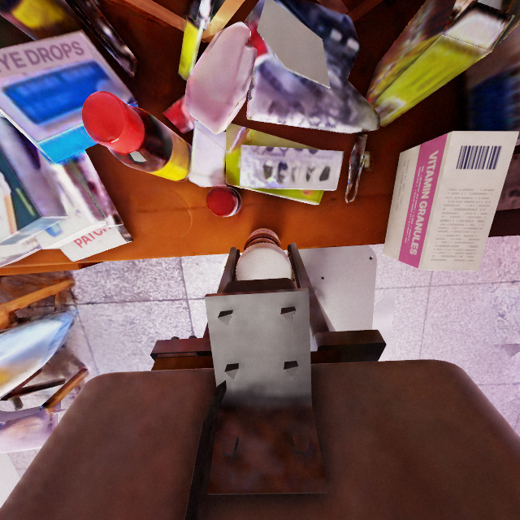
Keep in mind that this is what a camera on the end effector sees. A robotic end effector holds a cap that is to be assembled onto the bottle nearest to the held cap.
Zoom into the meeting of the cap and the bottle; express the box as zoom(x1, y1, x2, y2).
zoom(240, 210, 340, 310)
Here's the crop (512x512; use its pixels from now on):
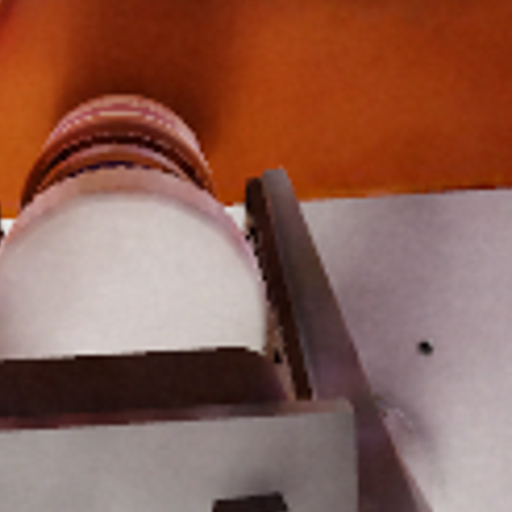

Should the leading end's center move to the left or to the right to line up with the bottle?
Left

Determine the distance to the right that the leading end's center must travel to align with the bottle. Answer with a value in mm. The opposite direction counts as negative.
-1.6
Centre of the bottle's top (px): (116, 245)
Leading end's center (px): (124, 297)
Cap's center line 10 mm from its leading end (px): (124, 325)
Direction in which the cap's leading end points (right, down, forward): [0.02, -0.32, 0.95]
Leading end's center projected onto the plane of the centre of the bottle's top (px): (126, 245)
